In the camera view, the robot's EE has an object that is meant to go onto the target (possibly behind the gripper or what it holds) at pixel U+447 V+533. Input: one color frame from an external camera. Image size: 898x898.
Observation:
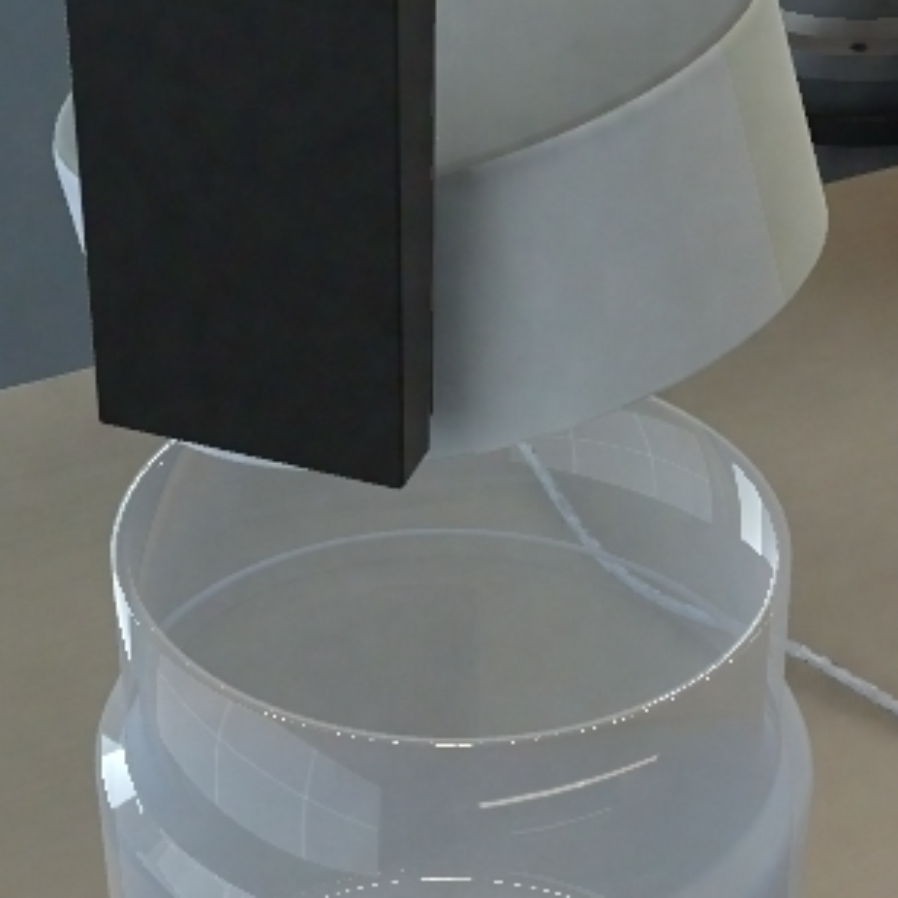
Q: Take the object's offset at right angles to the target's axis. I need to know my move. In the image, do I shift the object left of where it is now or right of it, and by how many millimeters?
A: Left of it, 1.7 mm

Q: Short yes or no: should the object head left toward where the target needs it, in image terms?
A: Yes

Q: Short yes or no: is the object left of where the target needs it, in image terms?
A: No

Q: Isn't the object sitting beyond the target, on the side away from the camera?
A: Yes

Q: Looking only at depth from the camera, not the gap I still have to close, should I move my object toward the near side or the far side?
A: Toward the near side.

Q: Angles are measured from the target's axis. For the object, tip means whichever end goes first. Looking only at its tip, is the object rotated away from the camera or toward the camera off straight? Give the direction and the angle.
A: Toward the camera, 5.2°

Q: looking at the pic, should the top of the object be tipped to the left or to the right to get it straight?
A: right
